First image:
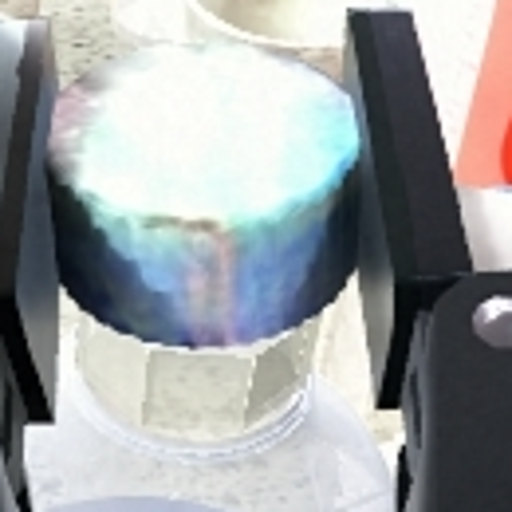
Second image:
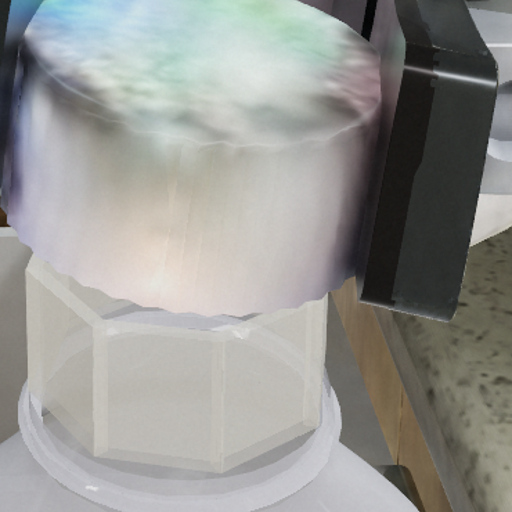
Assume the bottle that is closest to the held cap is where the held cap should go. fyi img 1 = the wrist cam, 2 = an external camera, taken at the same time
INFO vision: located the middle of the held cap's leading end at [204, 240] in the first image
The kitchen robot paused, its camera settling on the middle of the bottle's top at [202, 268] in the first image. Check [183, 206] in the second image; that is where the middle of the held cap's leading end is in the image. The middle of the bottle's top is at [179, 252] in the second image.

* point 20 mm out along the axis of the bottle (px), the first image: [222, 123]
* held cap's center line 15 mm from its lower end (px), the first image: [201, 128]
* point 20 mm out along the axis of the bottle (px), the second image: [181, 49]
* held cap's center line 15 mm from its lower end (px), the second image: [204, 55]
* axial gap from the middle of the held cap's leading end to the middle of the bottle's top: 5 mm
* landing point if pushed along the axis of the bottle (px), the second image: [183, 250]
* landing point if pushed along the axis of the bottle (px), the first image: [200, 270]
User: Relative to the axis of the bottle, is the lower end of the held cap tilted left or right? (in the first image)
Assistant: right
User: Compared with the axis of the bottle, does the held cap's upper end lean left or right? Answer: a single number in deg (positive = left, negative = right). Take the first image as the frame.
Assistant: 6.8
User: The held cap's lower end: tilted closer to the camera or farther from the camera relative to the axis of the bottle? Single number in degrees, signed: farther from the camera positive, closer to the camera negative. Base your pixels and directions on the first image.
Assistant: -0.1
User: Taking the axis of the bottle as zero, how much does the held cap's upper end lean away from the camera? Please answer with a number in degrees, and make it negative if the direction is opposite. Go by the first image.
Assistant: 0.1
